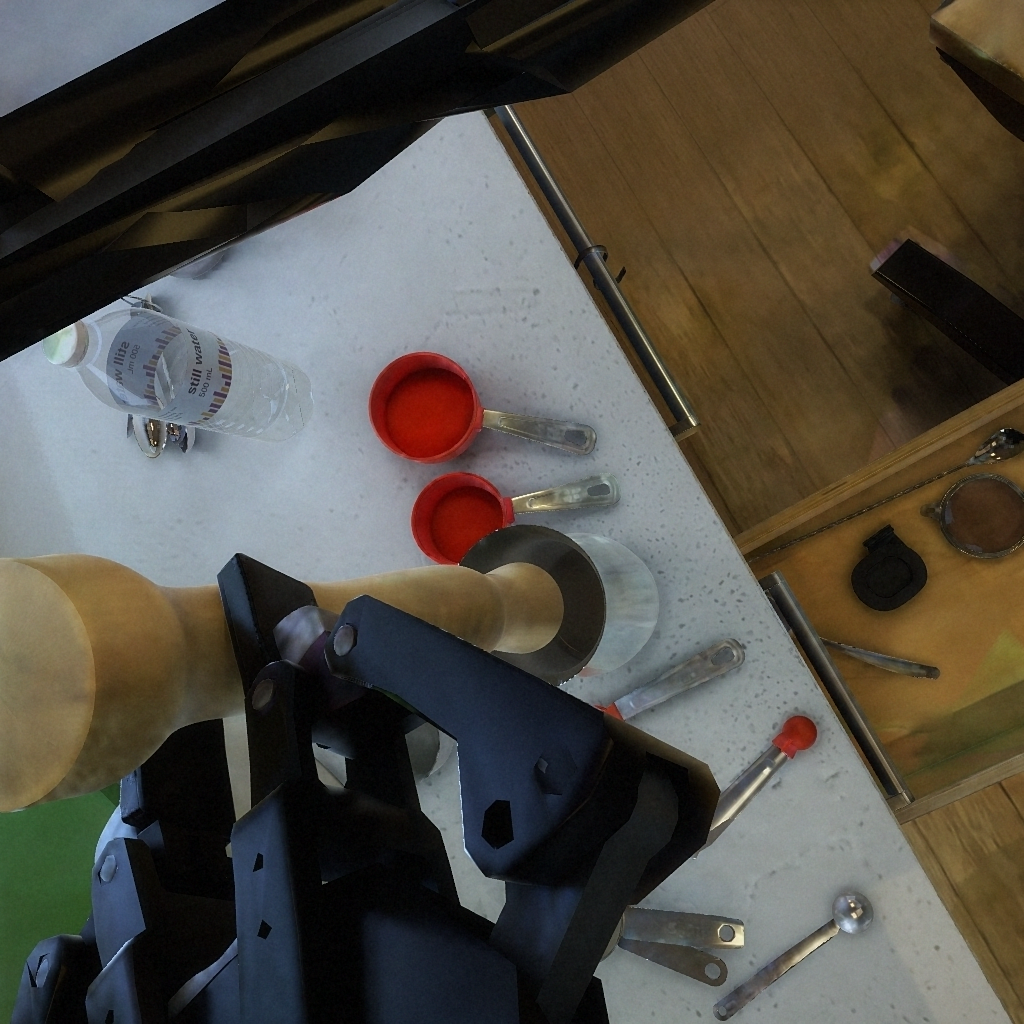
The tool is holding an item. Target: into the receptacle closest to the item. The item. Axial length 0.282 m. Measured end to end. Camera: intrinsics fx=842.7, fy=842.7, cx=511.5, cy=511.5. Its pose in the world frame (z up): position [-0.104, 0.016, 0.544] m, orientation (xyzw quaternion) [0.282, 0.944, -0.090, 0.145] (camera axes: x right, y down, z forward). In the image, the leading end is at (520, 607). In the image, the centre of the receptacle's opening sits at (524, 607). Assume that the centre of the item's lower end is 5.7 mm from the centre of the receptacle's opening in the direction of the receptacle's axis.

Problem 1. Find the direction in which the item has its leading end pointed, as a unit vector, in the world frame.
[0.01, -0.04, -1.00]
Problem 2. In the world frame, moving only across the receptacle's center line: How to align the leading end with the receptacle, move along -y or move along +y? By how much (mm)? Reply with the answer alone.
+y, 0.2 mm
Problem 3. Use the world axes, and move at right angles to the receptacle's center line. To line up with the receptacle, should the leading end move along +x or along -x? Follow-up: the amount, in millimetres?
-x, 0.1 mm
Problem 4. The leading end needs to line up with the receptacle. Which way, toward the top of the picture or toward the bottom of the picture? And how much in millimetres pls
down, 0.1 mm
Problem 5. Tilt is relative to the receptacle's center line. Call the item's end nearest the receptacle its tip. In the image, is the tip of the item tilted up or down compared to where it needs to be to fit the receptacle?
up
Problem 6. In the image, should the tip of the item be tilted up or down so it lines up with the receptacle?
down
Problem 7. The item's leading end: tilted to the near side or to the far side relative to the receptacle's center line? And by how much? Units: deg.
far side, 1.6 degrees
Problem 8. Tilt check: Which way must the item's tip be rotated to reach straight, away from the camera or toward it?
The tip must be rotated 1.6° toward the camera.
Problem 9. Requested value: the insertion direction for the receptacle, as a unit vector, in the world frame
[0.00, 0.00, -1.00]
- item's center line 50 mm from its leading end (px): (486, 612)
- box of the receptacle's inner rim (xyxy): [449, 526, 604, 690]
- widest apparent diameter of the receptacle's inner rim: 165 px
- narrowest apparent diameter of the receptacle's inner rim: 155 px
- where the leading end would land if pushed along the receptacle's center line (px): (524, 607)
